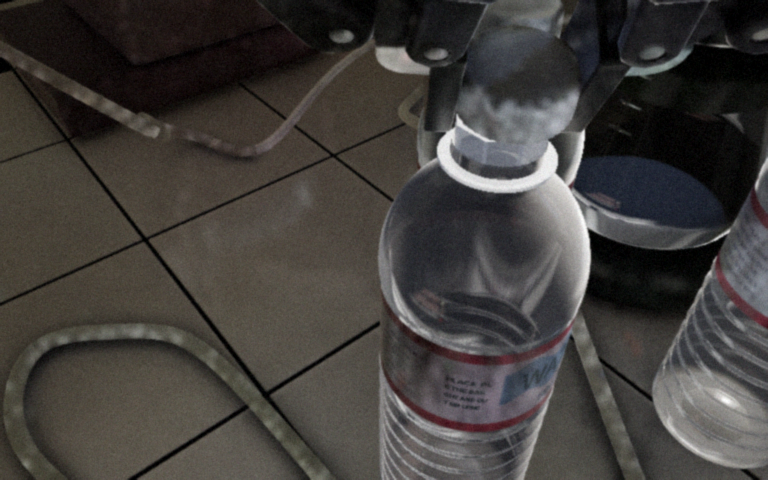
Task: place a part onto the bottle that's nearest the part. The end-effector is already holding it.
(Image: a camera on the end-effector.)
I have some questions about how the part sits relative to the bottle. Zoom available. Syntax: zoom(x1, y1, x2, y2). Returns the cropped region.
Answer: zoom(410, 0, 630, 220)
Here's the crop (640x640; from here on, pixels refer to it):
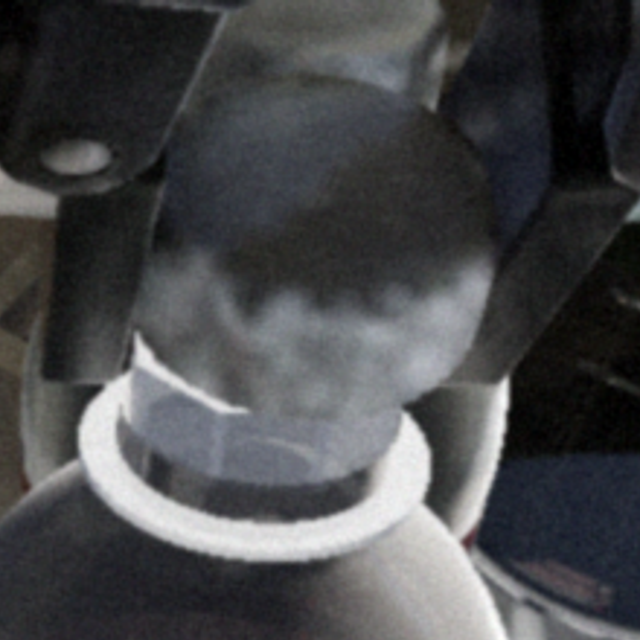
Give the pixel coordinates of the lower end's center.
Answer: (296, 290)
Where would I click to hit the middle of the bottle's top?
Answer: (268, 341)
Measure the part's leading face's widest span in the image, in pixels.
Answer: 361 px
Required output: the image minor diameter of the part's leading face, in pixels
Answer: 252 px
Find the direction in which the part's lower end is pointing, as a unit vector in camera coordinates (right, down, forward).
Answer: [0.00, 0.54, 0.84]
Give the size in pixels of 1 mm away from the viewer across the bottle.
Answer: 6.0
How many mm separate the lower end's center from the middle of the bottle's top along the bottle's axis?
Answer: 6.3 mm
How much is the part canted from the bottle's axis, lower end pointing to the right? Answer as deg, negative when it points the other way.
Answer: -3
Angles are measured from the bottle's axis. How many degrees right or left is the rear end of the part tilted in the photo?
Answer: 3° right.
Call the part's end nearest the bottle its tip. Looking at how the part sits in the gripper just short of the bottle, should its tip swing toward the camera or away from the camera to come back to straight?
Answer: Its tip should swing 14° toward the camera.
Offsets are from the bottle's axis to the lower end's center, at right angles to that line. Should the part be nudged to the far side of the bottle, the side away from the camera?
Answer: Yes
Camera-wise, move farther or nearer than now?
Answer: Farther
